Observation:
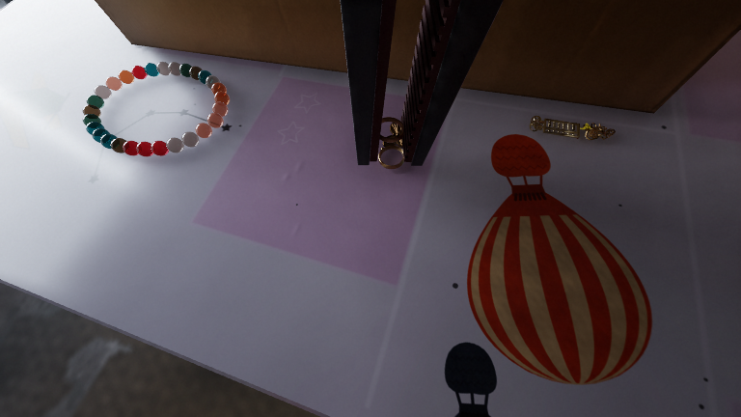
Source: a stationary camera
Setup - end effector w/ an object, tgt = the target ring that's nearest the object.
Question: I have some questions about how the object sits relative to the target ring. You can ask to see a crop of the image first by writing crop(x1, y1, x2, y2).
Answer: crop(330, 100, 430, 200)
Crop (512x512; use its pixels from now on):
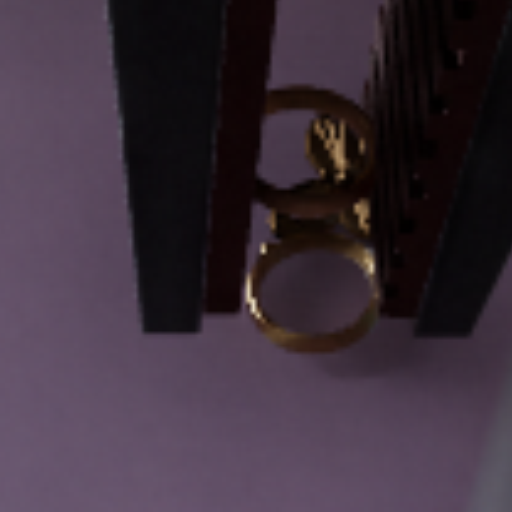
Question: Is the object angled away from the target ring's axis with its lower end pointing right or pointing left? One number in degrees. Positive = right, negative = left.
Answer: -8
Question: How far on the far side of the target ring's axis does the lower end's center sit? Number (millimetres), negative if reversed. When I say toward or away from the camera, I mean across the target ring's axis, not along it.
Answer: 0.1
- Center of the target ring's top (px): (311, 282)
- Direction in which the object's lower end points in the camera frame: [-0.05, 0.49, 0.87]
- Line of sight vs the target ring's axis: 37°
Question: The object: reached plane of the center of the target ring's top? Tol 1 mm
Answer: No
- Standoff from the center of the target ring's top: 15.9 mm
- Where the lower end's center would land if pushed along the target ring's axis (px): (313, 281)
